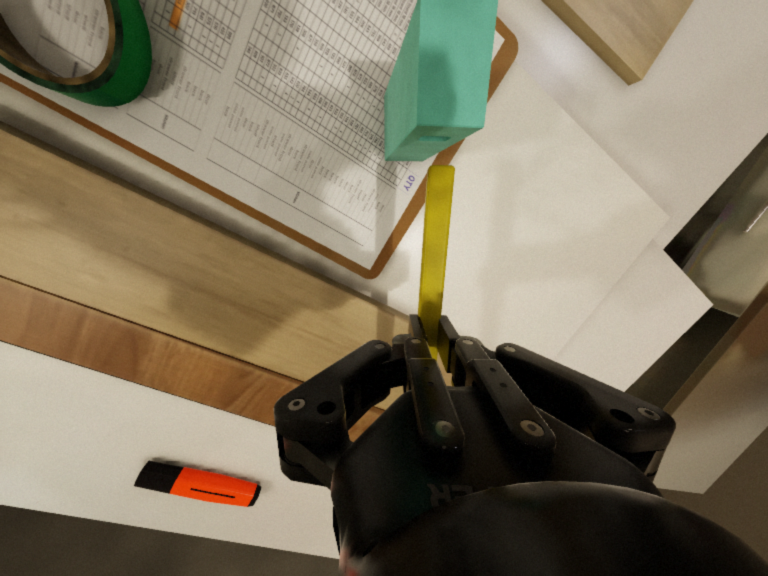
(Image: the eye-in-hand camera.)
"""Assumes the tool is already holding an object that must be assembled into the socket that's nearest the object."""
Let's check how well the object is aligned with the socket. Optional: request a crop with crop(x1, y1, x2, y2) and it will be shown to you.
crop(360, 90, 510, 240)
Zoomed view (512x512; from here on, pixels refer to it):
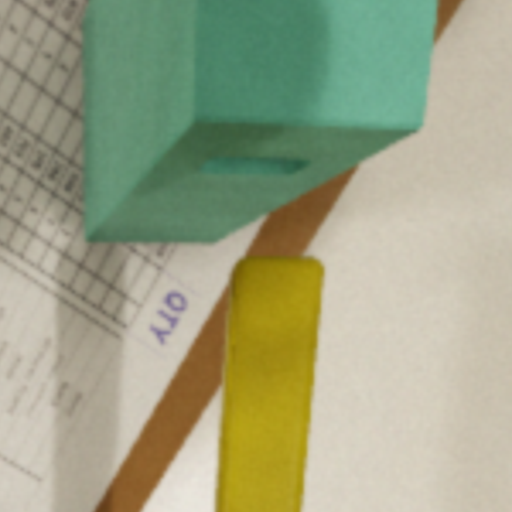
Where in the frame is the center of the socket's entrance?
(253, 166)
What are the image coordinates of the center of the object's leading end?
(277, 259)
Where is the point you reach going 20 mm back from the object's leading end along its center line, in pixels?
(267, 385)
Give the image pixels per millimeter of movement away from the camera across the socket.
1.5
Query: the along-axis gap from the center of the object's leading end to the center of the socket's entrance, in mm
13.4
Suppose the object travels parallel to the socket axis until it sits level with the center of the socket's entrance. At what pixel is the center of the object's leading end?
(283, 167)
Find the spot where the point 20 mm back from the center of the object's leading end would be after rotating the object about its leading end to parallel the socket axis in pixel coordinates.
(269, 385)
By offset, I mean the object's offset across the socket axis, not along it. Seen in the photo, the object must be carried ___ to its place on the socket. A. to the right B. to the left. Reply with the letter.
B
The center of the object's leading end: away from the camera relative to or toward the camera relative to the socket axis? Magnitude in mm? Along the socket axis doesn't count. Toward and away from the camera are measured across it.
Unclear from this view: somewhere between 5.0 mm toward and 5.0 mm away. I'd look again from closer, or from another side.
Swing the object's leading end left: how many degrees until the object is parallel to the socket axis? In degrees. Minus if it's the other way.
1.0
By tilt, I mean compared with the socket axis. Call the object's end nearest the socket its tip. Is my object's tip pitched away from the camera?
Yes.
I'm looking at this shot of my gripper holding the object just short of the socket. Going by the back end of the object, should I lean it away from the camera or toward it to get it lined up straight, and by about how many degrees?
Away from the camera, 3.8°
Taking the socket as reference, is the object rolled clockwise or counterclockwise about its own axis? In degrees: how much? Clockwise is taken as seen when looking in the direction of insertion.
10.2 degrees counterclockwise
